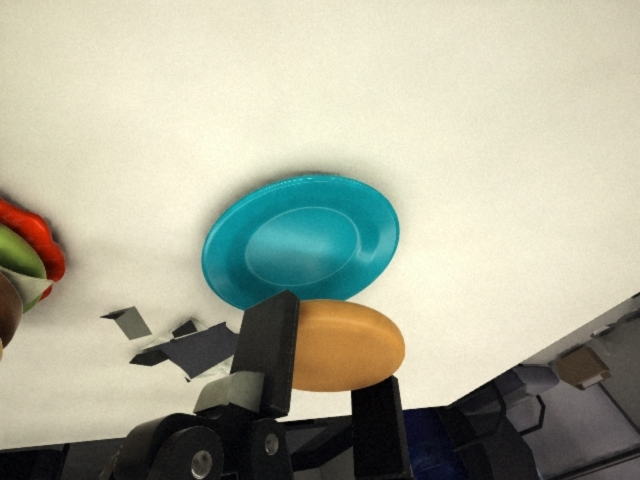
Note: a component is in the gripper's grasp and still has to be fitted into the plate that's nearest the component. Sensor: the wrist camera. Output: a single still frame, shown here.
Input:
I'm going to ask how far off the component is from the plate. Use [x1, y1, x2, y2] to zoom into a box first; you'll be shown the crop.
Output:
[120, 150, 440, 470]
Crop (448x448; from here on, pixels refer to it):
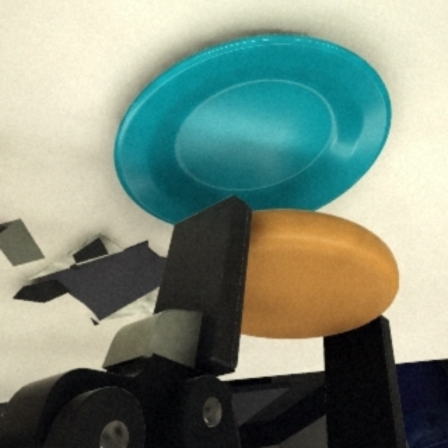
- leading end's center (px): [285, 267]
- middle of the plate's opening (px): [260, 154]
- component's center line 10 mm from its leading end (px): [285, 298]
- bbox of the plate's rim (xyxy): [129, 51, 377, 226]
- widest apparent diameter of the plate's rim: 255 px
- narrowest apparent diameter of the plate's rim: 165 px
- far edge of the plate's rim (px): [277, 219]
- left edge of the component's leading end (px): [184, 272]
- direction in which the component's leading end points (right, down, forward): [0.02, -0.70, 0.72]
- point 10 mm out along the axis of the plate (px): [266, 175]
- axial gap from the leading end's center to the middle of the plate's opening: 0.042 m
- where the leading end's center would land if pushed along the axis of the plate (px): [257, 162]
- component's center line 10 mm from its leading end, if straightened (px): [293, 298]
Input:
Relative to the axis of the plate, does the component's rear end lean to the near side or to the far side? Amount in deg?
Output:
near side, 4 deg
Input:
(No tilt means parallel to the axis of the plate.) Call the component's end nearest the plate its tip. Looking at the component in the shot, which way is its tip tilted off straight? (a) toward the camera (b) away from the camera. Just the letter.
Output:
b
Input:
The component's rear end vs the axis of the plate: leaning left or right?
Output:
left
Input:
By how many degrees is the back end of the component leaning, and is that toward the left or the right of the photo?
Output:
14°, toward the left.
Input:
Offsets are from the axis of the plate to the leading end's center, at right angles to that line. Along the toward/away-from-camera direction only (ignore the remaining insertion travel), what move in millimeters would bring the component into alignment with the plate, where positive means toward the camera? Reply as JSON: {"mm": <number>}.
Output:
{"mm": 4}
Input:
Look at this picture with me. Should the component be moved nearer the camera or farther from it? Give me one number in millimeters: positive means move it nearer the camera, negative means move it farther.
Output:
+4 mm
